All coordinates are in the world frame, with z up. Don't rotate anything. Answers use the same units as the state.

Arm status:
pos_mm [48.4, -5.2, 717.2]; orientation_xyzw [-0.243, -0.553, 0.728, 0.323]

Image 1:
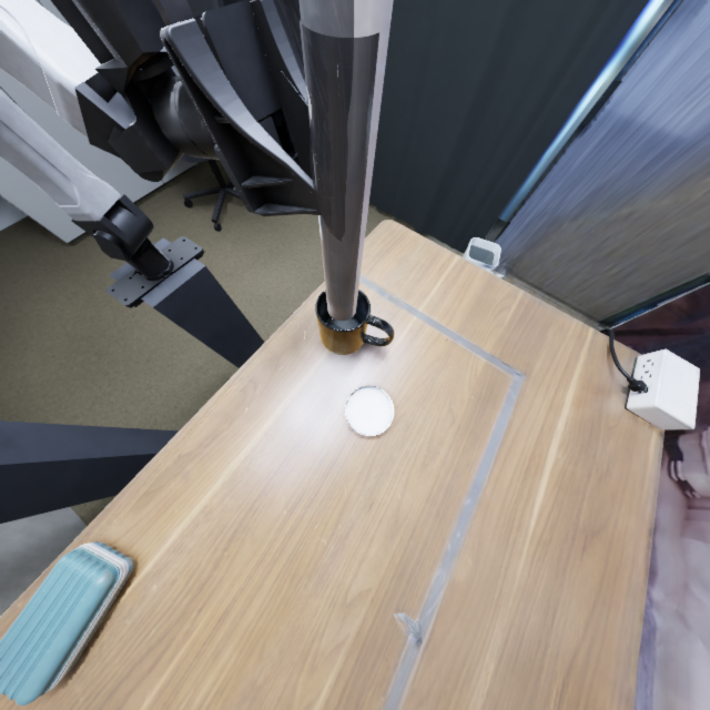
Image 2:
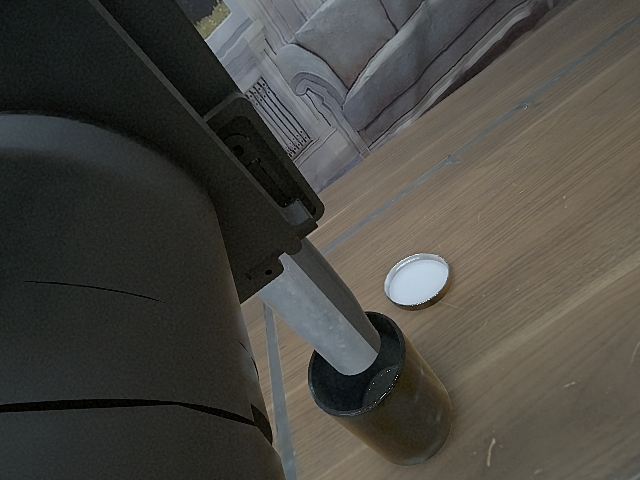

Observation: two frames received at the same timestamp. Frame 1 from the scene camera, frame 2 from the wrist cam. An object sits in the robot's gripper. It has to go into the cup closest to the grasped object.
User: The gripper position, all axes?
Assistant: [48.4, -5.2, 717.2]
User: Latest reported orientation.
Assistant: [-0.243, -0.553, 0.728, 0.323]
